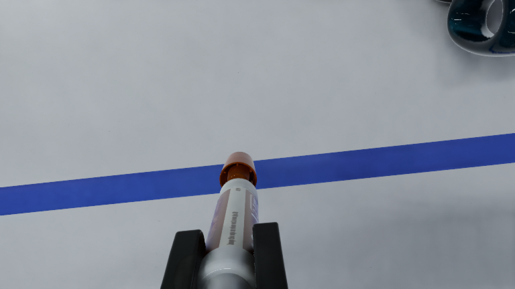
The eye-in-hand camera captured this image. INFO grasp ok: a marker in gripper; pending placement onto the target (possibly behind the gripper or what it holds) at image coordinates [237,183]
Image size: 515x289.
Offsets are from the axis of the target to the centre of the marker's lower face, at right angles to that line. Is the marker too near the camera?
No
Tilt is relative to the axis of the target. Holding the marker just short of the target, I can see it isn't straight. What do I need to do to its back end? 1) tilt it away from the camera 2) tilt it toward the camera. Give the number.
1
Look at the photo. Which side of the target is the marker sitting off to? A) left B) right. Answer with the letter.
B
